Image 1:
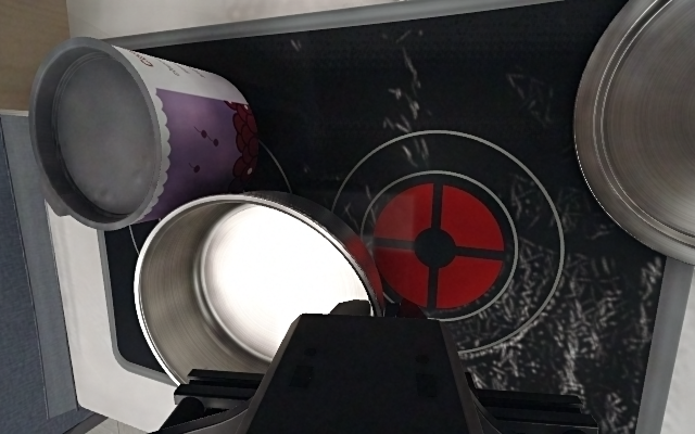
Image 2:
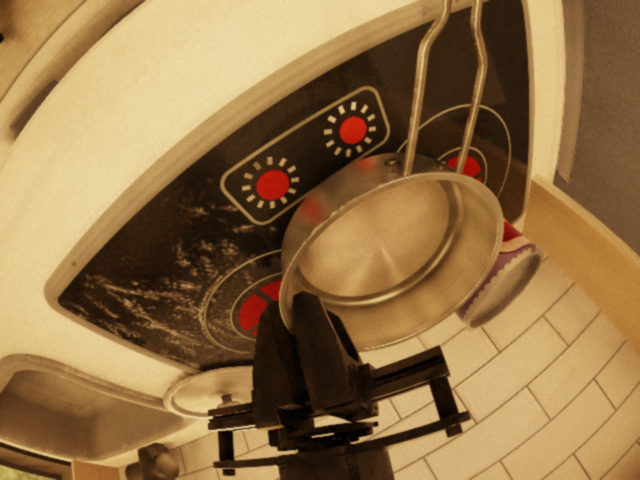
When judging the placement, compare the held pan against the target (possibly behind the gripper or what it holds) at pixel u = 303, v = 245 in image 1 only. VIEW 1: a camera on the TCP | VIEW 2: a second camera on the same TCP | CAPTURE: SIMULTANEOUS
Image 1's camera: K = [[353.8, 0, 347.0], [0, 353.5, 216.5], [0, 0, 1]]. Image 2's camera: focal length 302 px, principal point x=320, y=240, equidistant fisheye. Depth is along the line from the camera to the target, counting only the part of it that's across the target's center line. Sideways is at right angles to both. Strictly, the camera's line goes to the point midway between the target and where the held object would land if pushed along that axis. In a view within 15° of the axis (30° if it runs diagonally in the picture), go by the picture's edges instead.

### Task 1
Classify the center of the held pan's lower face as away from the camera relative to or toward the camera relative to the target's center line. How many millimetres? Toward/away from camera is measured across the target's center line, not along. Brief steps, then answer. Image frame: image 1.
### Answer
Image 1: leading end at x=282, y=288, target at x=303, y=245
Image 2: leading end at x=377, y=239, target at x=368, y=246
Let g be the gap along the axis, d the offset away from image 1's camera, and s the offset downward in image 1
s ≈ 11.4 mm
In image 1 it looks 16.7 mm out along the axis: 0.52 g + 0.85 d - 0.06 s = 16.7
In image 2 it looks 0.2 mm out along the axis: 0.8 g - 0.3 d - 0.53 s = 0.2
Solving: g = 12.6 mm, d = 12.8 mm
So: Away, 12.8 mm
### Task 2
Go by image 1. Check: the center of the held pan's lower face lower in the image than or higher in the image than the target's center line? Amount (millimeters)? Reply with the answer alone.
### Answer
Lower, 11.4 mm
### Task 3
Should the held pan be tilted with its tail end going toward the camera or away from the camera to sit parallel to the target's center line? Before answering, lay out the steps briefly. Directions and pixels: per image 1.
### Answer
Leading end at x=282, y=288
30 mm back along its center line: x=249, y=328
If it were straight, that would be at x=239, y=319
The difference has a component of 2.7 px toward the camera
At about 2.12 px/mm, that's 2.7 / 2.12 = 1.3 mm
Its tail end leans asin(1.3 / 30) = 2° that way, so its leading end points away from the camera
So: Away
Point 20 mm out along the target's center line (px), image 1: x=280, y=257
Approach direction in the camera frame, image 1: [0.35, -0.18, 0.92]
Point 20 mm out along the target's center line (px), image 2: x=388, y=272
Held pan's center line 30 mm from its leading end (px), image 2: x=405, y=286
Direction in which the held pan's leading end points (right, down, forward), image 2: [-0.23, -0.62, 0.75]
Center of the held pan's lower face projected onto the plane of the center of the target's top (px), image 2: x=364, y=223
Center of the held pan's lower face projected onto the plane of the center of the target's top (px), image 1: x=296, y=278
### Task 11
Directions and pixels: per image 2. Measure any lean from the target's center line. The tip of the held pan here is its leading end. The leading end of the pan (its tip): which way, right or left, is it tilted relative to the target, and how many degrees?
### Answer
Right, 6°
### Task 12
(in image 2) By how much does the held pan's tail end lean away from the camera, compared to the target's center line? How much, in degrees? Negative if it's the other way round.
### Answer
-7
